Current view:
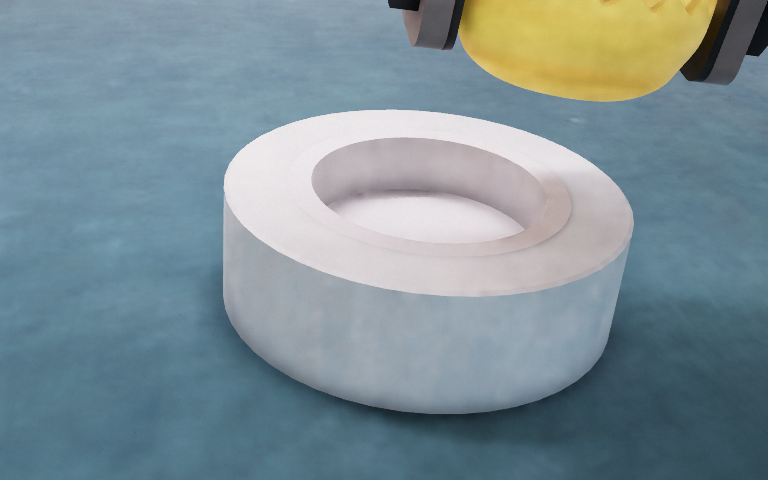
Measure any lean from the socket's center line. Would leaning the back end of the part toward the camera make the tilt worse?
No

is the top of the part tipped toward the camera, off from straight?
no

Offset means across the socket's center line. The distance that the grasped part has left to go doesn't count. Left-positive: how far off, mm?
-21.5 mm

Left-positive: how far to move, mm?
21.5 mm

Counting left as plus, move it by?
21.5 mm

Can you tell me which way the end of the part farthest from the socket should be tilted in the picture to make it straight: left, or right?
Left
